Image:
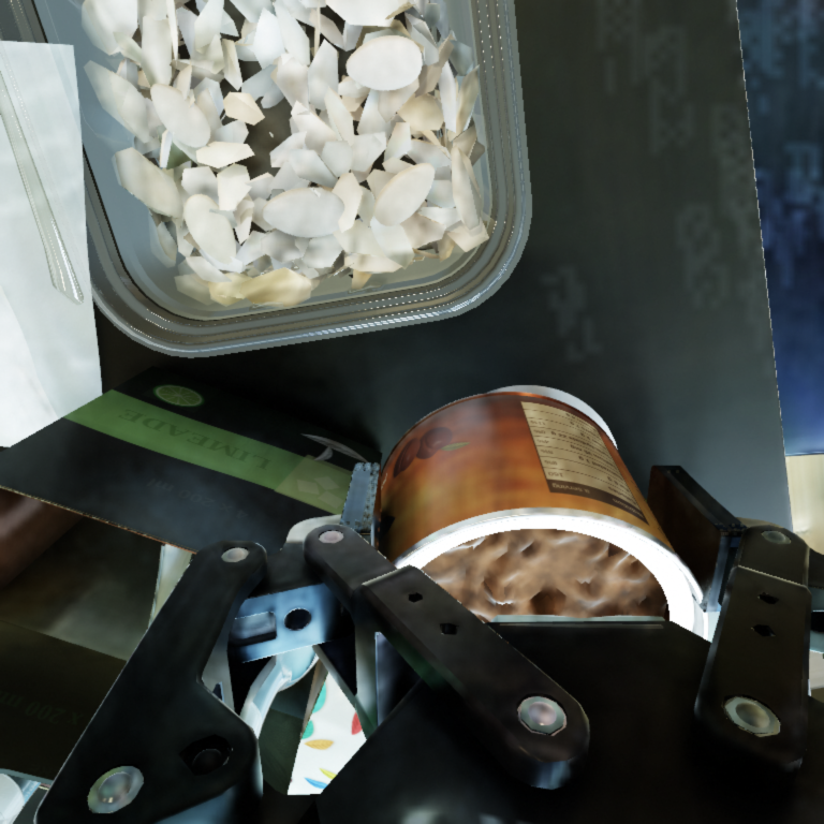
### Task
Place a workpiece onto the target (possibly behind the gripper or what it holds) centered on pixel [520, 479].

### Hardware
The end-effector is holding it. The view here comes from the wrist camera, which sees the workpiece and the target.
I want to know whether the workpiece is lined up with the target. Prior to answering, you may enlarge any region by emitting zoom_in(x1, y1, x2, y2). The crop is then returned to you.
zoom_in(250, 300, 740, 790)
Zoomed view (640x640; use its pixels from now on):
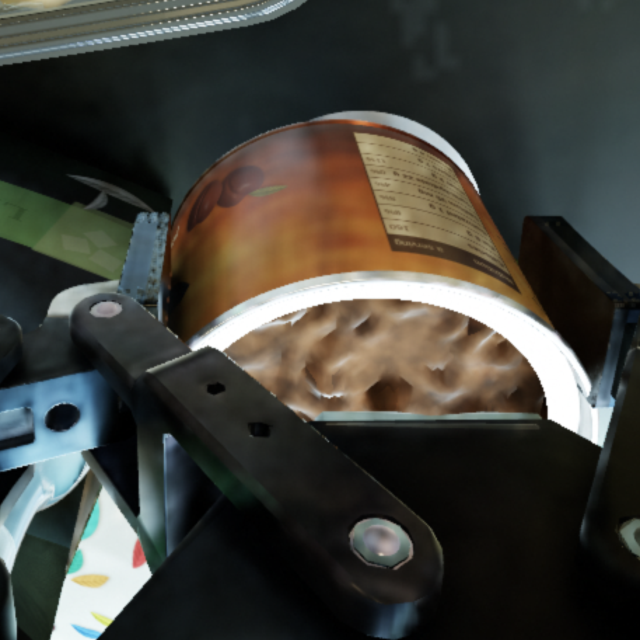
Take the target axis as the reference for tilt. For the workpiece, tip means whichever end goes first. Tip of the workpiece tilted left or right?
Right
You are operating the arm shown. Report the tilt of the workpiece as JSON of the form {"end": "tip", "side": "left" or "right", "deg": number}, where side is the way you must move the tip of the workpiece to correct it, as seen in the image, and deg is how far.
{"end": "tip", "side": "left", "deg": 3}
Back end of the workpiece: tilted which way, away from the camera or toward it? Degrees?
Away from the camera, 7°
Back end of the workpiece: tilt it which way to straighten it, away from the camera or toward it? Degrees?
Toward the camera, 7°
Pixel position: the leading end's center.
(326, 263)
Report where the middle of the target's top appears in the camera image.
(352, 233)
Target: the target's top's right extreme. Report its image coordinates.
(481, 197)
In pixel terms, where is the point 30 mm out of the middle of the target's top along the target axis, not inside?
(373, 290)
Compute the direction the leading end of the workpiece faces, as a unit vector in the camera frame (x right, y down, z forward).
[0.02, -0.47, 0.88]
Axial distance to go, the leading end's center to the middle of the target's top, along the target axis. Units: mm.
12.5 mm
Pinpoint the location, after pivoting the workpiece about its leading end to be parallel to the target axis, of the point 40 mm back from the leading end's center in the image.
(350, 356)
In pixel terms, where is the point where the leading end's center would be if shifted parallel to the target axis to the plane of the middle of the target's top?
(320, 241)
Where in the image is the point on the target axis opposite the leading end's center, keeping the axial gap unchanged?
(360, 255)
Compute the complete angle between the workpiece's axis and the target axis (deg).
8°
